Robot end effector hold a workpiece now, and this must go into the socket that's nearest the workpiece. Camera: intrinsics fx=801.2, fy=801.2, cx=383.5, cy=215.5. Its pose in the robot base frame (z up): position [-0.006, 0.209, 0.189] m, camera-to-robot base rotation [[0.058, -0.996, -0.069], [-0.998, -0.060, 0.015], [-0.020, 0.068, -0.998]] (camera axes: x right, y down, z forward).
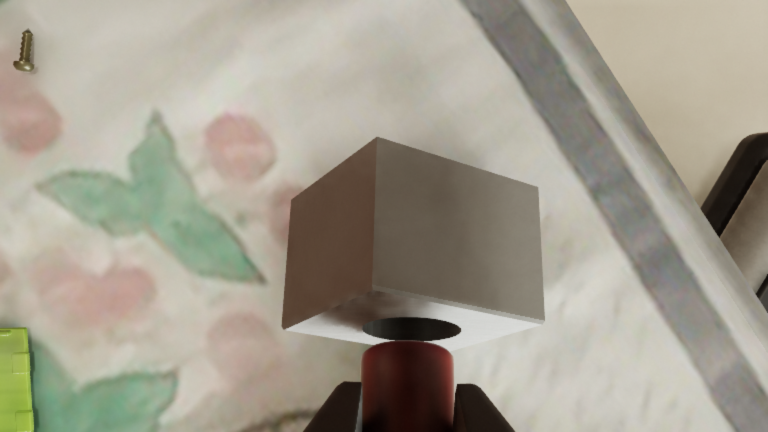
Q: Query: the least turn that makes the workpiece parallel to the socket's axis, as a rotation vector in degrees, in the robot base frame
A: [0, -6, 0]
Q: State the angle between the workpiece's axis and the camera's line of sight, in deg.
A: 71
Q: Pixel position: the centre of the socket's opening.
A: [411, 330]
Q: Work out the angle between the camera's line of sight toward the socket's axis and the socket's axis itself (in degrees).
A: 76
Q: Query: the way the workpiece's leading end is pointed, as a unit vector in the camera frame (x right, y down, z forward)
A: [0.02, -0.88, 0.47]
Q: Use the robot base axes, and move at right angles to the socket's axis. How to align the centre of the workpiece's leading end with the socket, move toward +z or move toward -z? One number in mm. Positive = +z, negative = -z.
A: -1
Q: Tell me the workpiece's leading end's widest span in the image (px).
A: 87
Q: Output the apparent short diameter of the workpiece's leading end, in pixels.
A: 29
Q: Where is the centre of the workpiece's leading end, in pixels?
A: [407, 346]
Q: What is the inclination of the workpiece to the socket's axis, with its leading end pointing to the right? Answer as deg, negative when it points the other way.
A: 0
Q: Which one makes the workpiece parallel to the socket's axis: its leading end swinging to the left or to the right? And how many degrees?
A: 0°
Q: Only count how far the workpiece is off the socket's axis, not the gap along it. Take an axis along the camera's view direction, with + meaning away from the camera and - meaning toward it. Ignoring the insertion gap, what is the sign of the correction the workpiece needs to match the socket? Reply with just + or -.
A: +
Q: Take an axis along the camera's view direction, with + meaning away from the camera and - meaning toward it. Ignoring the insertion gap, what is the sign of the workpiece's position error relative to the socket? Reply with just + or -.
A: -
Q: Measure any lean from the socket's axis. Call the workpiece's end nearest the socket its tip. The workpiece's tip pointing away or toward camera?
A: away
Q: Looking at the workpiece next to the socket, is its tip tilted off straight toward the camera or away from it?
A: Its tip is tilted off away from the camera.
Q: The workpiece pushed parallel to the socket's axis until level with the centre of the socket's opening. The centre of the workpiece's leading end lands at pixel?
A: [407, 327]
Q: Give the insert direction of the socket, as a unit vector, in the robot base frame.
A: [0.90, 0.03, -0.44]
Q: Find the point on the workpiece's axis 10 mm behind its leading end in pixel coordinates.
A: [406, 412]
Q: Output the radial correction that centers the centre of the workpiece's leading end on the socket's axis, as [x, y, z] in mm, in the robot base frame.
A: [-0.6, -0.6, -1.3]
